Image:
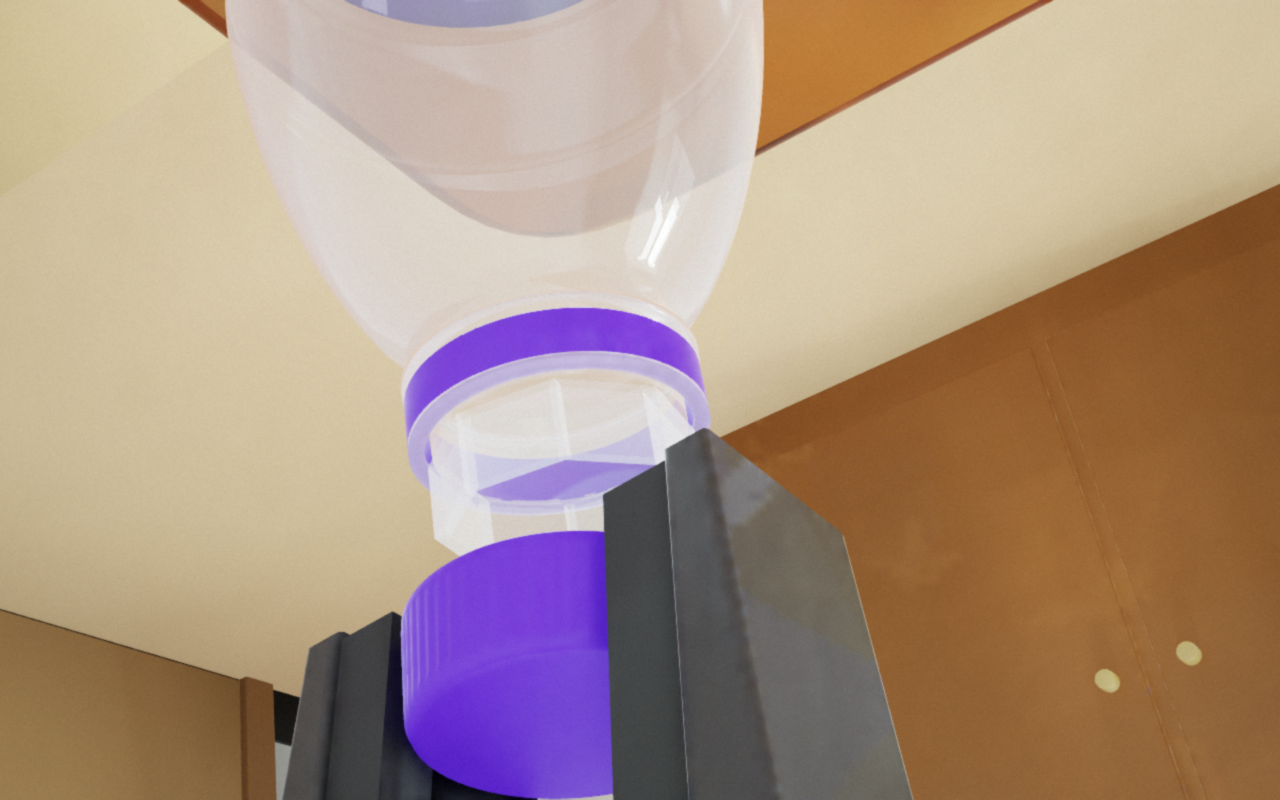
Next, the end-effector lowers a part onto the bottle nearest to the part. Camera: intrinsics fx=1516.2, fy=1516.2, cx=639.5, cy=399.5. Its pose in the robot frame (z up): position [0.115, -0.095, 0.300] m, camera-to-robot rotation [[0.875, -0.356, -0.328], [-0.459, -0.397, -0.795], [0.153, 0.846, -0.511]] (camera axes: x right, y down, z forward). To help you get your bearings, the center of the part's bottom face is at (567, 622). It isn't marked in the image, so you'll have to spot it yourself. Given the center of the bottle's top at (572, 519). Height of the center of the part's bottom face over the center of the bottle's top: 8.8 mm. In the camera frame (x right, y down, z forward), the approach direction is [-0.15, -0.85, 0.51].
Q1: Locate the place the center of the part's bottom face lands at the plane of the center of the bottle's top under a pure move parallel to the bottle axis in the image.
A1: (556, 543)

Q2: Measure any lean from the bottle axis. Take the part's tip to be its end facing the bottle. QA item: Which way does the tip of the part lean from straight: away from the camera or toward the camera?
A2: The tip leans 8° away from the camera.

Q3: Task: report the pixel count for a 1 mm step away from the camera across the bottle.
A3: 4.5

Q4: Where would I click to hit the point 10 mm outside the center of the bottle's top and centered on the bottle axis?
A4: (585, 611)

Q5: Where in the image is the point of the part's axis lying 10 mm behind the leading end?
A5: (572, 713)

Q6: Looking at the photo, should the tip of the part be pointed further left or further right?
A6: It should be pointed further left.

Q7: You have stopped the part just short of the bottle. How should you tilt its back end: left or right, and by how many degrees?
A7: Right, 4°

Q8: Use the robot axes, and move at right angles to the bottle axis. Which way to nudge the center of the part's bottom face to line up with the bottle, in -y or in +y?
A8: +y

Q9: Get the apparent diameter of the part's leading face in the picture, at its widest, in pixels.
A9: 329 px

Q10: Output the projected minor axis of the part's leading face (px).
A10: 173 px

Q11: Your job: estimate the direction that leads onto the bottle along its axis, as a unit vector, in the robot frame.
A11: [0.00, 0.00, -1.00]

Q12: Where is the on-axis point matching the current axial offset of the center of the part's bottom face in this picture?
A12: (584, 600)

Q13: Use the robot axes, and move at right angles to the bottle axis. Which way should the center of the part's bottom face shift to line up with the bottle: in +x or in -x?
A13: +x

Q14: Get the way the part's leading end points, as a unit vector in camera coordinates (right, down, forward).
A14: [-0.07, -0.77, 0.63]

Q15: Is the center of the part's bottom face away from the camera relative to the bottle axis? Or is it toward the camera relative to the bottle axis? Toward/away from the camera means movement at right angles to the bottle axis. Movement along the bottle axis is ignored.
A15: away

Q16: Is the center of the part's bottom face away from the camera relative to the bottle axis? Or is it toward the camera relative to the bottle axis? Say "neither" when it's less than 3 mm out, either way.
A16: away
